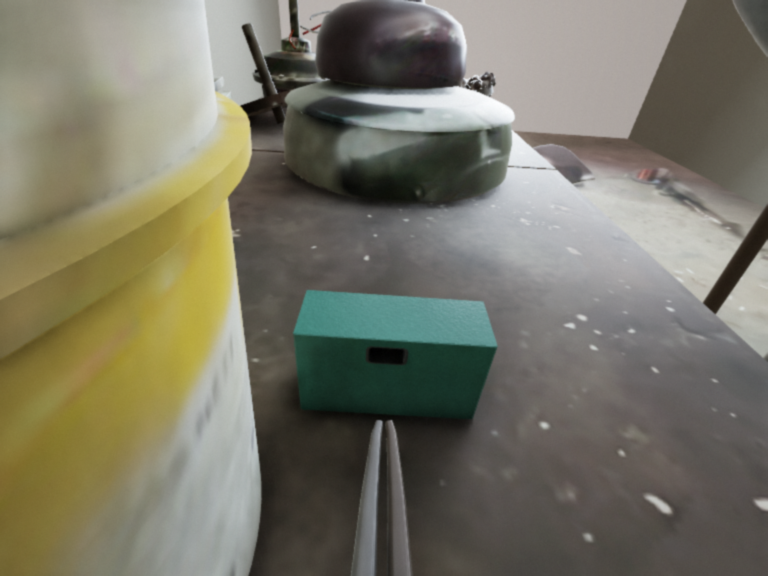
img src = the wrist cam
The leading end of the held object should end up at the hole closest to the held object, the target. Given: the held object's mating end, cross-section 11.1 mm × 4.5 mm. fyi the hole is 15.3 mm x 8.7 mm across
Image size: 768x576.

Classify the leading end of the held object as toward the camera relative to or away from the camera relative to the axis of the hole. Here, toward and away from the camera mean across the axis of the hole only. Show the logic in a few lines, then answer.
Leading end at [384, 421], hole at [386, 355]
Gap along the axis ≈ 34.2 mm
Pushed straight in, it lands at [385, 347]
Its miss has a component of 8.1 px toward the camera
Scale that way ≈ 1.74 px/mm
Offset = 8.1 / 1.74 = 4.7 mm
Answer: Toward
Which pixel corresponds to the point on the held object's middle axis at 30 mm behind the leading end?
[383, 521]
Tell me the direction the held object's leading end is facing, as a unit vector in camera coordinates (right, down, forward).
[0.01, -0.60, 0.80]
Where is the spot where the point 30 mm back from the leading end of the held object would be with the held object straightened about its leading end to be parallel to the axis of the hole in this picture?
[382, 520]
